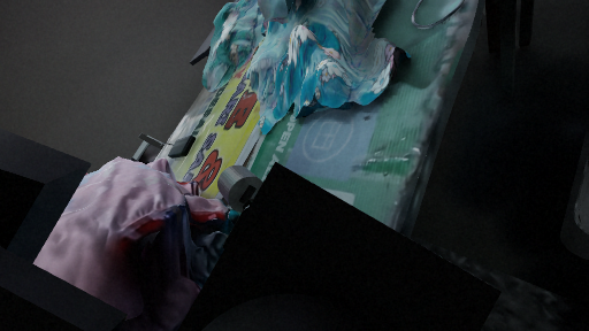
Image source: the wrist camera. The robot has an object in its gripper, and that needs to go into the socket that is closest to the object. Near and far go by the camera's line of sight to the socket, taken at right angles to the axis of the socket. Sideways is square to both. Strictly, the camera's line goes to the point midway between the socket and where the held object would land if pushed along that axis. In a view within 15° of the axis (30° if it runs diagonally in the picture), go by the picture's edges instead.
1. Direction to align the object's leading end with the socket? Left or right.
Right
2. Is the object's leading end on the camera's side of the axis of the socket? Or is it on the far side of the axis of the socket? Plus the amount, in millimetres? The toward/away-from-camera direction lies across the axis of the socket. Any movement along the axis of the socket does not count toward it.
Far side, 5.8 mm
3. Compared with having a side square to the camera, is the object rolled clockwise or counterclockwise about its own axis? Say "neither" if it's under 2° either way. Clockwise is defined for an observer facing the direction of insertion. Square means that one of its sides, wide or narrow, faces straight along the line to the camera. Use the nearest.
Counterclockwise
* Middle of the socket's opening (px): (247, 194)
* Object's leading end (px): (247, 204)
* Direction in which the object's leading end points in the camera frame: [-0.56, -0.31, 0.77]
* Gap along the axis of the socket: 3.5 mm
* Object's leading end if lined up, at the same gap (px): (249, 196)
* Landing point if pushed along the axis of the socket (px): (246, 202)
